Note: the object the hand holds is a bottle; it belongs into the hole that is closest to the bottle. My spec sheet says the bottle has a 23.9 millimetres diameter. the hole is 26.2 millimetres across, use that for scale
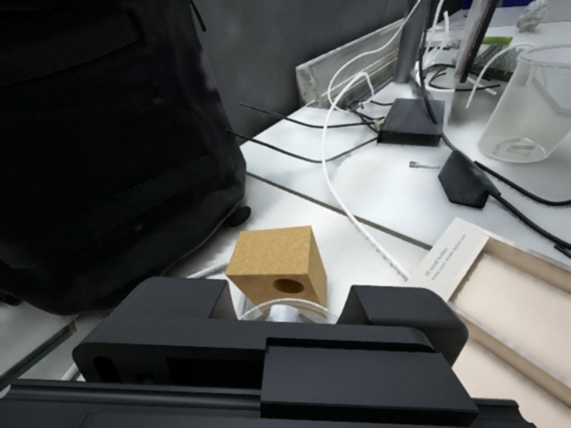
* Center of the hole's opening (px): (288, 286)
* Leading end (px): (284, 308)
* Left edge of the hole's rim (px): (272, 284)
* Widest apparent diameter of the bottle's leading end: 28 px
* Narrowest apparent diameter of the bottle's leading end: 7 px
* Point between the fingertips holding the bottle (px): (282, 318)
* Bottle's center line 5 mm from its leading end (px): (284, 315)
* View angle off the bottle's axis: 76 deg
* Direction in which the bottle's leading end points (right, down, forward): [0.13, -0.78, 0.62]
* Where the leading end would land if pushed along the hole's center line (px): (287, 287)
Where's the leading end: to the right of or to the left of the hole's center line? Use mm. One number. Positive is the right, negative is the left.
-0.3
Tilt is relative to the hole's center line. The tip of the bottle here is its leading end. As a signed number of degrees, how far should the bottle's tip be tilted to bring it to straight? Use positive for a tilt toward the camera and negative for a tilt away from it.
-5°
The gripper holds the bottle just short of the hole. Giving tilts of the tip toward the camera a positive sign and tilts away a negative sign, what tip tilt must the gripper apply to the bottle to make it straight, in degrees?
-5°
